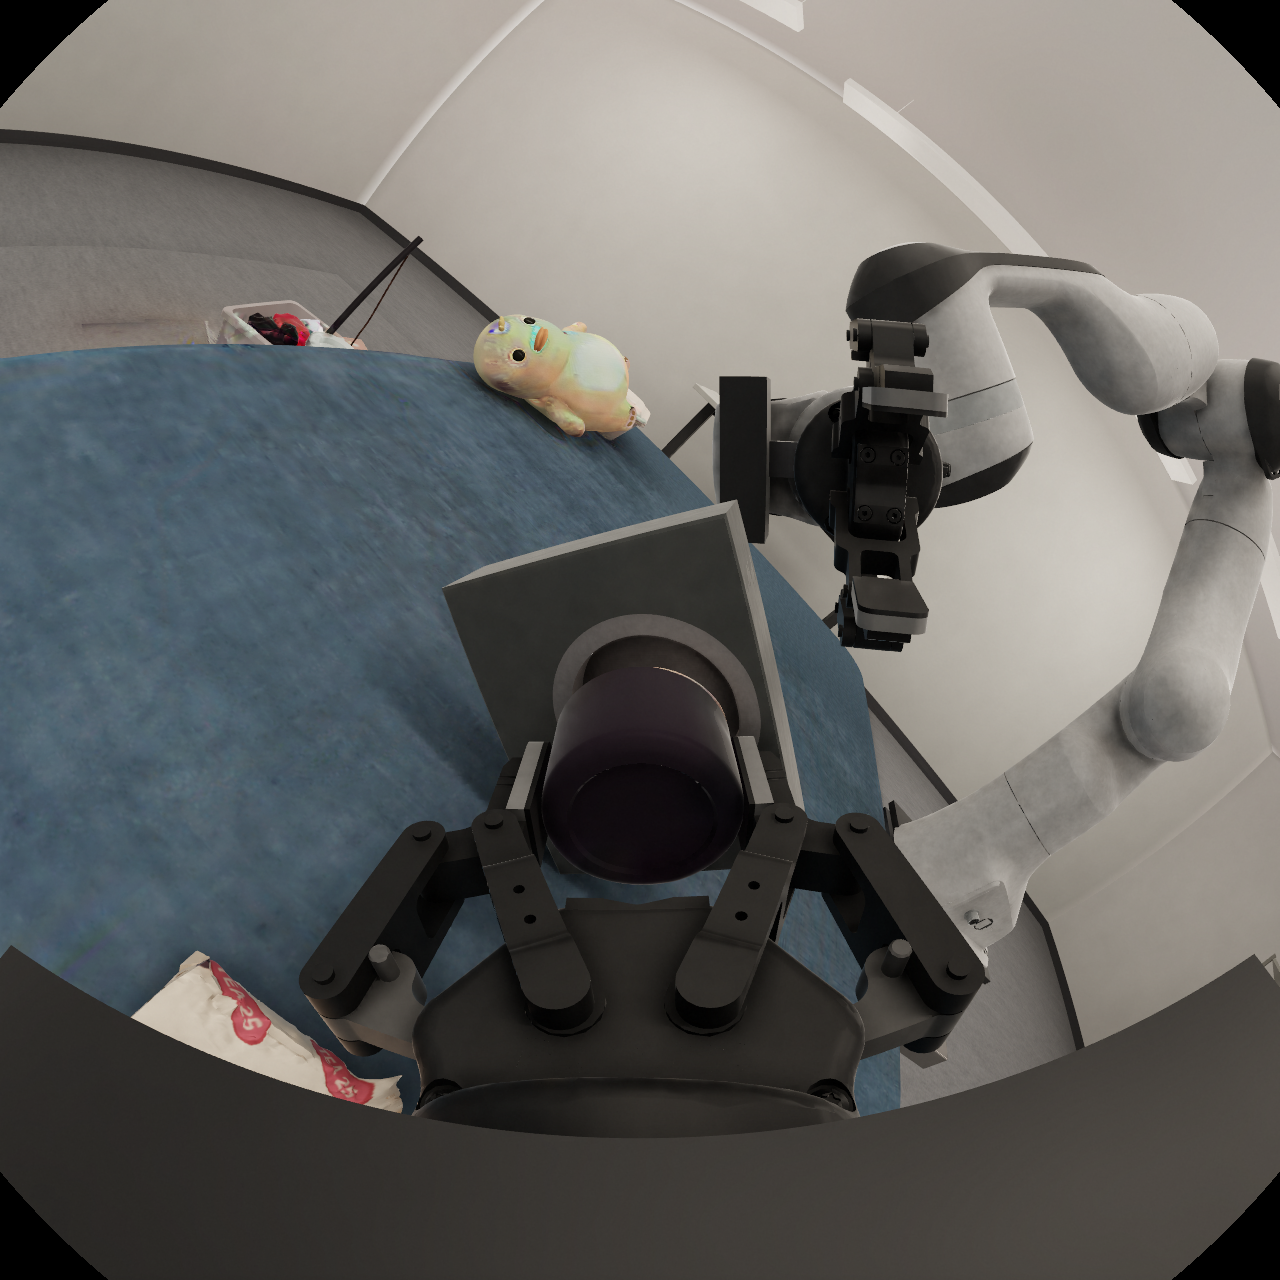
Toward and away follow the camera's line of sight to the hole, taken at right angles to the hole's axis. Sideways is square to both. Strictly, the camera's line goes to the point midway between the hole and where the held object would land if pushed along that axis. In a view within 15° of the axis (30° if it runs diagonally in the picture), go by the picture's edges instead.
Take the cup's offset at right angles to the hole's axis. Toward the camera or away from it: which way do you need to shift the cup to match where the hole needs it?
Toward
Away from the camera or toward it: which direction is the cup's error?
Away from the camera.
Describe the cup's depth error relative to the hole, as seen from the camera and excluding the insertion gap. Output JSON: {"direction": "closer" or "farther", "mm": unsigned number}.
{"direction": "farther", "mm": 4}
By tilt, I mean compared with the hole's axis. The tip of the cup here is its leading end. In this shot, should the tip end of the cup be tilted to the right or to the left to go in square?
It should be tilted to the right.
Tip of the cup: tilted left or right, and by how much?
Left by 13.6°
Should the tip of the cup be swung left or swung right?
It should be swung right.
